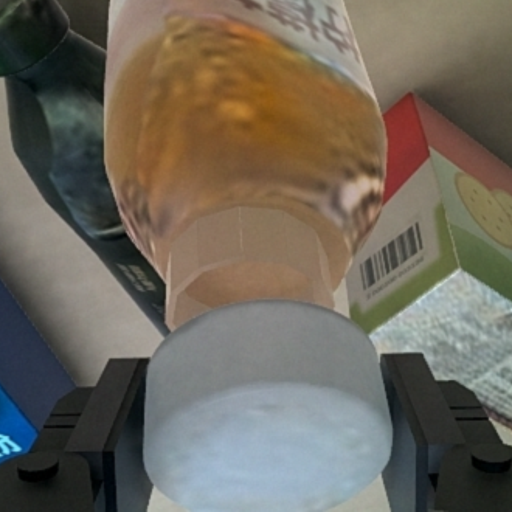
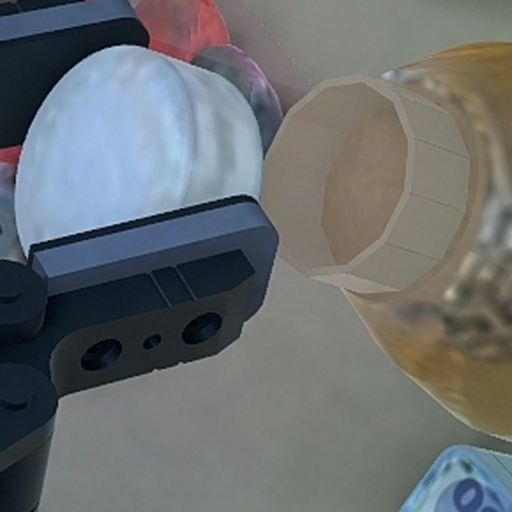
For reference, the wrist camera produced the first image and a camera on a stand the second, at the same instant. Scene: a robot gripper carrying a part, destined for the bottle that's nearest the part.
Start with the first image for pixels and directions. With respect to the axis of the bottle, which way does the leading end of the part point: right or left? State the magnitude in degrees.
left, 1°

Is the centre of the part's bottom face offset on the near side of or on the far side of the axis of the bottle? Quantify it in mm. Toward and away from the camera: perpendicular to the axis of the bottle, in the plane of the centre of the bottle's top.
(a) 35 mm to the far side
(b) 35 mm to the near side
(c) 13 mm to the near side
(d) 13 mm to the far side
c

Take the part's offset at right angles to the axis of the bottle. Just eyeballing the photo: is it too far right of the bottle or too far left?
It's too far right.

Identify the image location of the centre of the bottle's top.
(250,315)

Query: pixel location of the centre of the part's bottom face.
(262,374)

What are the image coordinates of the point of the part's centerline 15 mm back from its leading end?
(269,452)

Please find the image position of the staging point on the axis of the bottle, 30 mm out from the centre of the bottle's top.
(257,447)

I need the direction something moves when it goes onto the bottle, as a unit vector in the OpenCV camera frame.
[-0.06, -0.66, 0.75]

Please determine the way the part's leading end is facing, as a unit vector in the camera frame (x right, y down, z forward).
[-0.08, -0.67, 0.74]

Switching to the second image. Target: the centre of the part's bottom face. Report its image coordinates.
(175,192)

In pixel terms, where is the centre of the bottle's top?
(334,174)

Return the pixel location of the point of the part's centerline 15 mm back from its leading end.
(103,170)

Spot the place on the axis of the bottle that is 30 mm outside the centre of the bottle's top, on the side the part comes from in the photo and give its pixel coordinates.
(200,132)

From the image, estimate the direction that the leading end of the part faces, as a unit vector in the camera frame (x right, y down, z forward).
[0.70, 0.23, 0.67]

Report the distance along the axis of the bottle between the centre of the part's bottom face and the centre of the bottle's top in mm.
24 mm

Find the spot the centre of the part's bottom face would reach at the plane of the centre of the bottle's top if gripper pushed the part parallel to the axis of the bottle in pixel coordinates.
(282,224)

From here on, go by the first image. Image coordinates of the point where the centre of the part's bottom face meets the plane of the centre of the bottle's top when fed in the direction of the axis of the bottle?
(256,270)
